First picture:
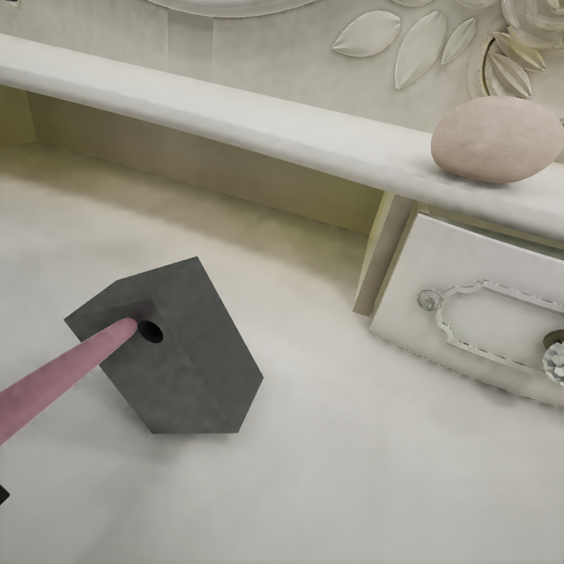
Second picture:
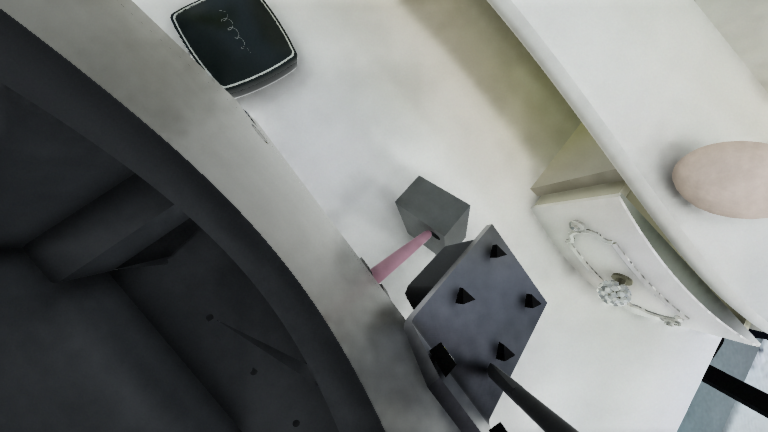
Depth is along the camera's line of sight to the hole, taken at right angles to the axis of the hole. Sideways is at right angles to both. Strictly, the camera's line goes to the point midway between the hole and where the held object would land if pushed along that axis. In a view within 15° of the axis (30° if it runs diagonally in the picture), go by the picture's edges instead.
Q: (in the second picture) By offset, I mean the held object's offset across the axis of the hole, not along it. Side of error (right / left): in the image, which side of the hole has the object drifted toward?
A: Left
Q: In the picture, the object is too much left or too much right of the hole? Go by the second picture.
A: Too much left
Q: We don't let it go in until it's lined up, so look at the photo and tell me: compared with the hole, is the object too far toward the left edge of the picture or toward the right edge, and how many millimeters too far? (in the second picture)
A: Toward the left edge, 4 mm
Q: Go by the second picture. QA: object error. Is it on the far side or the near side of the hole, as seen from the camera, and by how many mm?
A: Near side, 4 mm
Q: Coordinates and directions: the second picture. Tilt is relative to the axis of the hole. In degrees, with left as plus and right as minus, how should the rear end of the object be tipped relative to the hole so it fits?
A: -11°
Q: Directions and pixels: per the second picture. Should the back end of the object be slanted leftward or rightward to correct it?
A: It should be slanted rightward.
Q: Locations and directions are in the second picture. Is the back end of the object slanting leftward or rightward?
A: It slants leftward.
